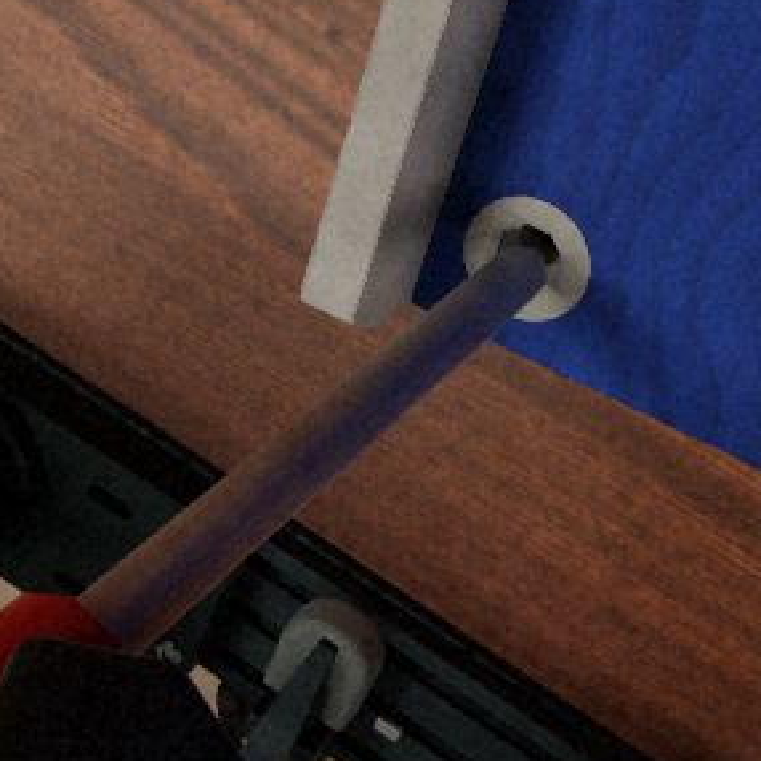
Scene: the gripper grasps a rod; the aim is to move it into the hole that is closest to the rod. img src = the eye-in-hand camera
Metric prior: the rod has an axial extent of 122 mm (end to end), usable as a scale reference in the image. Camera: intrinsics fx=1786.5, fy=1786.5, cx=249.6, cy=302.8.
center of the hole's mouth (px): [525, 259]
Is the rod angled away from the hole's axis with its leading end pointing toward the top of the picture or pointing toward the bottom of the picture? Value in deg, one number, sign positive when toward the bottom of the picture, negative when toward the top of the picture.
1
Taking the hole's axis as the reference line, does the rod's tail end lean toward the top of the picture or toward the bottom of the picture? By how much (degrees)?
1° up
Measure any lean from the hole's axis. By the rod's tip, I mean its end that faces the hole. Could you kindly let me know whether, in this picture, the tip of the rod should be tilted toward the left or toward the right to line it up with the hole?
The tip should be tilted toward the left.
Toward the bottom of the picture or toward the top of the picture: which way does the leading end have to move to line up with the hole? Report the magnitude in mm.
1 mm down
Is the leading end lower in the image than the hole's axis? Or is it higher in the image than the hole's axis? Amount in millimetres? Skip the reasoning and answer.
1 mm higher
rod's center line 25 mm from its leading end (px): [458, 325]
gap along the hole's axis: 3 mm
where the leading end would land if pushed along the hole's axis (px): [541, 253]
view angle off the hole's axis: 29°
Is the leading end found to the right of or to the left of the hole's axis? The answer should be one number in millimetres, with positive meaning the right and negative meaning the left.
2
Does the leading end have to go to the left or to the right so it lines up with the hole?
left
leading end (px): [534, 260]
